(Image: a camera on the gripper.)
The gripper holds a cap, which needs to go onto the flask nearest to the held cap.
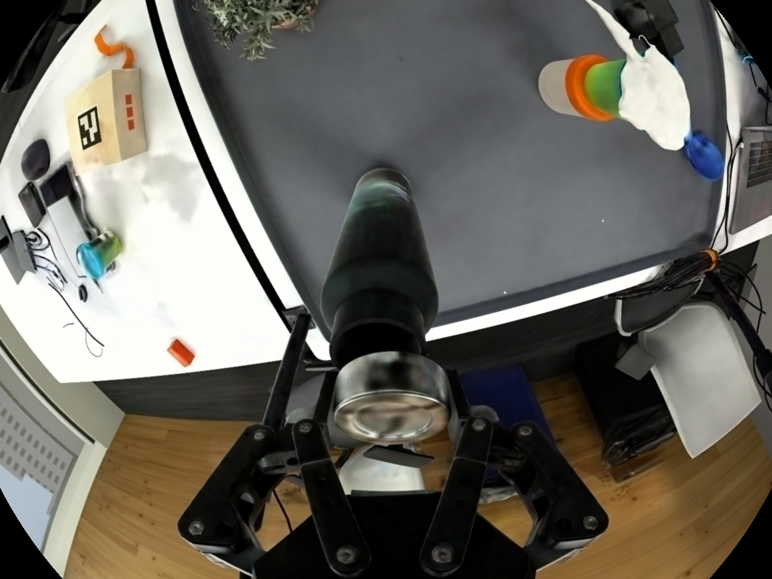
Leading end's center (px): [391, 385]
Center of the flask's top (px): [377, 355]
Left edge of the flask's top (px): [328, 354]
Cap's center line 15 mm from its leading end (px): [391, 410]
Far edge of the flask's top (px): [378, 384]
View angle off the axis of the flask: 48°
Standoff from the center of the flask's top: 7.4 mm
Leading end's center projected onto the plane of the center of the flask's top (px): [391, 374]
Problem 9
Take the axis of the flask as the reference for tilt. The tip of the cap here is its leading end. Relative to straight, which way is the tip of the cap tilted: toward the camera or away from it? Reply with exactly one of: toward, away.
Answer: toward
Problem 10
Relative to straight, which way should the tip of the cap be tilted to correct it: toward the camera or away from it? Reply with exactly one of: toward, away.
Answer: away
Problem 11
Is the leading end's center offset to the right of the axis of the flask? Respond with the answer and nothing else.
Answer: Yes
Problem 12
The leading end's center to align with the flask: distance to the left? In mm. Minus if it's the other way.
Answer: 7.0
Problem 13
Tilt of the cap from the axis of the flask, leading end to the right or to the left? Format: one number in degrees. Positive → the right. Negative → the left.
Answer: 0
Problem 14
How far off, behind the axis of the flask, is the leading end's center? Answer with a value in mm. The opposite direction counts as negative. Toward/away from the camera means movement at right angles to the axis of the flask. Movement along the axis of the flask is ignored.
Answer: 15.5
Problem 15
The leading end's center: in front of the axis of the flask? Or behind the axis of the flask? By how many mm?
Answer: 15.5 mm behind
